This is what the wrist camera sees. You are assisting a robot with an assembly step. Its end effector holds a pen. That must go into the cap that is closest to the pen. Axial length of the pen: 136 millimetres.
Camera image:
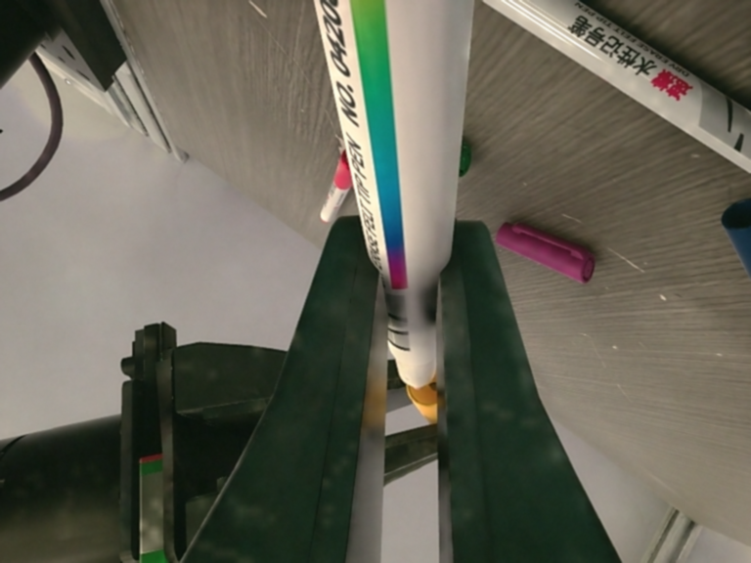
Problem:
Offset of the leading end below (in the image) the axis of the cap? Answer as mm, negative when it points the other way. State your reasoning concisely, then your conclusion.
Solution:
Leading end at (418, 385), cap at (428, 384)
Gap along the axis ≈ 1.2 mm
Pushed straight in, it lands at (418, 386)
Its miss has a component of 1.6 px down in the image
Scale that way ≈ 4.09 px/mm
Offset = 1.6 / 4.09 = 0.4 mm
So: 0.4

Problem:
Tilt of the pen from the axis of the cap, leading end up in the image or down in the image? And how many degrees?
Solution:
down, 1°

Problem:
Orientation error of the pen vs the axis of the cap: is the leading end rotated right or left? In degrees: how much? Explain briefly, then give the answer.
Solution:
Leading end at (418, 385)
50 mm back along its center line: (413, 313)
If it were straight, that would be at (373, 322)
The difference has a component of 40.0 px right
At about 6.12 px/mm, that's 40.0 / 6.12 = 6.5 mm
Its rear end leans asin(6.5 / 50) = 7° that way, so its leading end points left
So: left, 7°

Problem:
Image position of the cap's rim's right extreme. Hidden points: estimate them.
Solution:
(447, 384)

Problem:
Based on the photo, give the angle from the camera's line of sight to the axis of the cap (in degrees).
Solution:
14°

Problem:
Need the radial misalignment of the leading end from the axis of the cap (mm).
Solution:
2.4 mm
